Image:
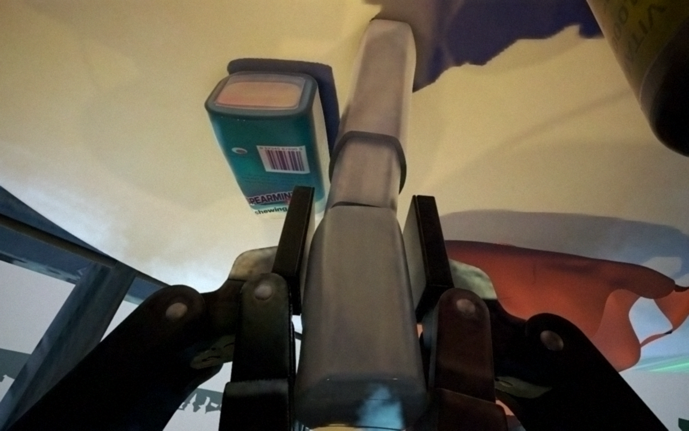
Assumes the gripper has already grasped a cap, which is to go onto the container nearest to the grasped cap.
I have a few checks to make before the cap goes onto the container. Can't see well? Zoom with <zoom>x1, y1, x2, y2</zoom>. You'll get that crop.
<zoom>150, 111, 470, 431</zoom>
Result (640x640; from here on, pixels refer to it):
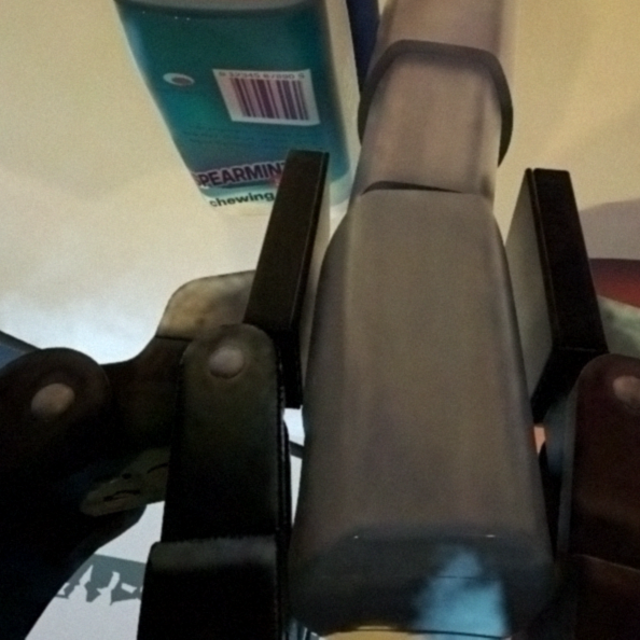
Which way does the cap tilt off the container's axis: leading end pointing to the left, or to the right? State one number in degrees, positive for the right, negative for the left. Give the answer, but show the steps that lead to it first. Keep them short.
Leading end at (411, 294)
30 mm back along its center line: (414, 487)
If it were straight, that would be at (378, 499)
The difference has a component of 32.8 px to the right
At about 7.82 px/mm, that's 32.8 / 7.82 = 4.2 mm
Its tail end leans asin(4.2 / 30) = 8° that way, so its leading end points to the left
=> -8
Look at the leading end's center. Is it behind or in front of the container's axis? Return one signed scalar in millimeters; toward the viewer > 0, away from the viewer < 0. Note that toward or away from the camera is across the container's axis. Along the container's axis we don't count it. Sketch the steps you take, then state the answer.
Leading end at (411, 294), container at (414, 254)
Gap along the axis ≈ 8.4 mm
Pushed straight on, it lands at (418, 248)
Its miss has a component of 5.9 px toward the viewer
Scale that way ≈ 2.89 px/mm
Offset = 5.9 / 2.89 = 2.0 mm
=> 2.0
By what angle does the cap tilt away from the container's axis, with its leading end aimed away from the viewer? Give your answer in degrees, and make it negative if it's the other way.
13
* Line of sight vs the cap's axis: 52°
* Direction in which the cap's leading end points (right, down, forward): [0.01, -0.70, 0.71]
